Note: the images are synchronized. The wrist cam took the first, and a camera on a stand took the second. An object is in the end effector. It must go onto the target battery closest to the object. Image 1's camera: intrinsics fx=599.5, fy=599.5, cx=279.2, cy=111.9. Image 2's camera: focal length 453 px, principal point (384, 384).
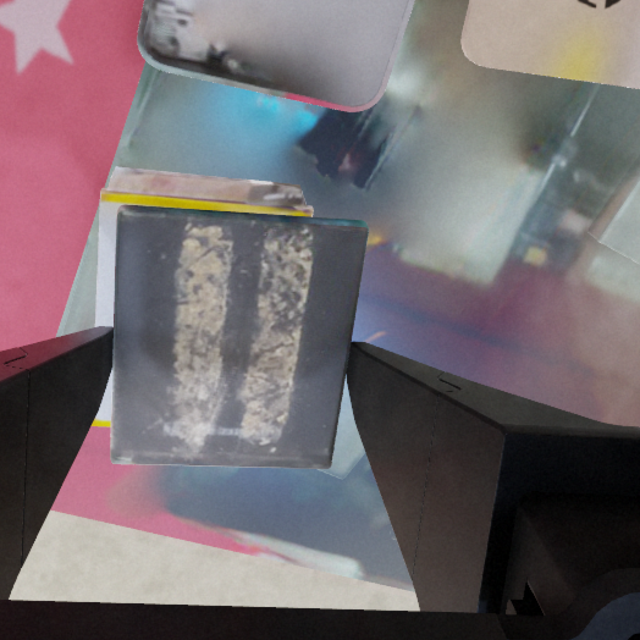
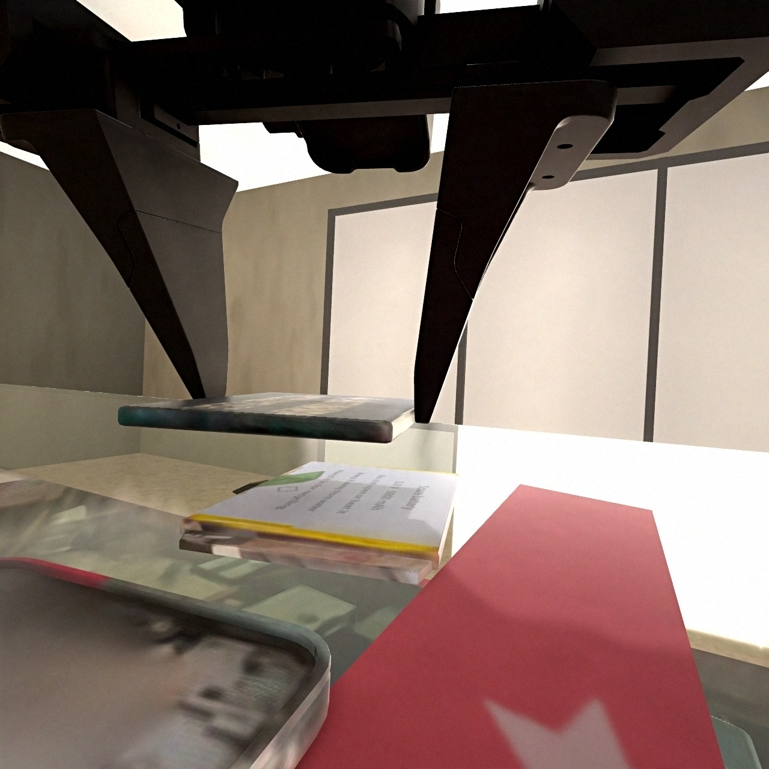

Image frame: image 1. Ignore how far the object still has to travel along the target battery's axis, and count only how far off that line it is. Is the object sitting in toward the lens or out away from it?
in

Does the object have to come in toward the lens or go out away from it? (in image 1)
out

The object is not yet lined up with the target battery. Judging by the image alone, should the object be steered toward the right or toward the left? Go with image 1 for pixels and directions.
Toward the left

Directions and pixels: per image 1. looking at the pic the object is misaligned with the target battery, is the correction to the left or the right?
to the left
